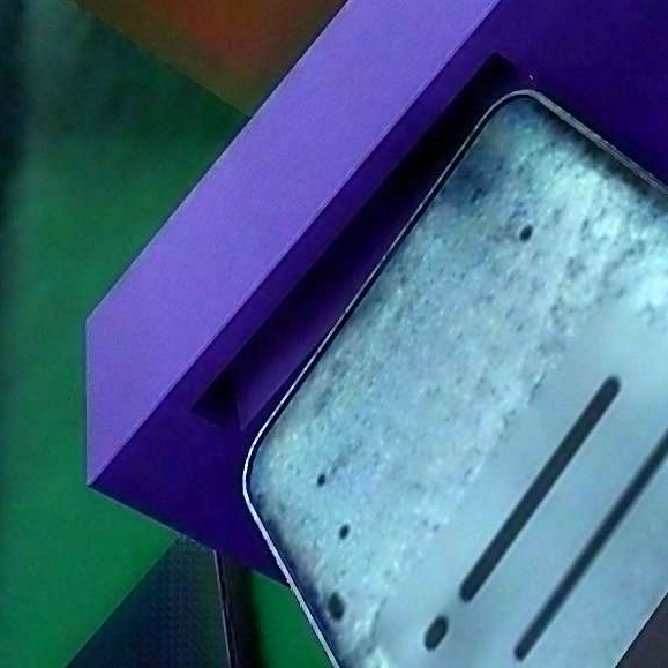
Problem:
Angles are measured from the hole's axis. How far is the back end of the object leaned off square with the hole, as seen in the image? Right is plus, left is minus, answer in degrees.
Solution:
14°
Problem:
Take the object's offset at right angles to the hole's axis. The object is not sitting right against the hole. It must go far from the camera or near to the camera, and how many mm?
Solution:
Near to the camera, by 1.1 mm.
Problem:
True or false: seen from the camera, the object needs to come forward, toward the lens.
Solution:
True
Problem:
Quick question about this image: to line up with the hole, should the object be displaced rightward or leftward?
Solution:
It should be displaced leftward.
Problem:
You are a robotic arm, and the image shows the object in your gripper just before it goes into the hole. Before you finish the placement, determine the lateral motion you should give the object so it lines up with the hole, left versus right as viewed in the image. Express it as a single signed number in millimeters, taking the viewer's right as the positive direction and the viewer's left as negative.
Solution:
-2.3 mm
